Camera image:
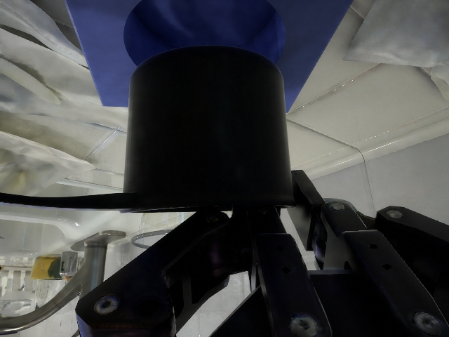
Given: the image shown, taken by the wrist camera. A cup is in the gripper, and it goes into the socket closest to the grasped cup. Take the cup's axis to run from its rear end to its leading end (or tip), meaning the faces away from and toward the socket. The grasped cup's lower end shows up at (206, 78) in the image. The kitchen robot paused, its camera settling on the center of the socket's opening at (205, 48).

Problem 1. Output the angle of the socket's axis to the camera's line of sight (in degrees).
50

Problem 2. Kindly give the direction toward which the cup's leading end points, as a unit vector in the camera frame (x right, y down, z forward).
[-0.04, -0.99, 0.15]

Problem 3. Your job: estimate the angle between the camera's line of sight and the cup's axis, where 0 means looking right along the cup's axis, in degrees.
67

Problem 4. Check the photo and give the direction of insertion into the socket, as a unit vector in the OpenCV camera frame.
[-0.03, -0.93, 0.36]

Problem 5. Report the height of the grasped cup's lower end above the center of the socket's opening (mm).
12

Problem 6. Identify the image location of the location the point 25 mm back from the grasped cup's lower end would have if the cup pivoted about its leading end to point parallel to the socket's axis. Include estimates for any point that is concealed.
(207, 125)

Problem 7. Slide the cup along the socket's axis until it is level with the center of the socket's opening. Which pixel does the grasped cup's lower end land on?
(206, 57)

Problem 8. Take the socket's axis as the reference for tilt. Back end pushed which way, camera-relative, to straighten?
Toward the camera.

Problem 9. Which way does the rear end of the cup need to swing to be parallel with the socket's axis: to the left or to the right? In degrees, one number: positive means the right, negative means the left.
-1

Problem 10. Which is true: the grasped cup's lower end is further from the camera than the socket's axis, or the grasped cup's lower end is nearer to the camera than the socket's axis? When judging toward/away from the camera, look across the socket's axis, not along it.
Further

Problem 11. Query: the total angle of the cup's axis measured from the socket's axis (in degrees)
12
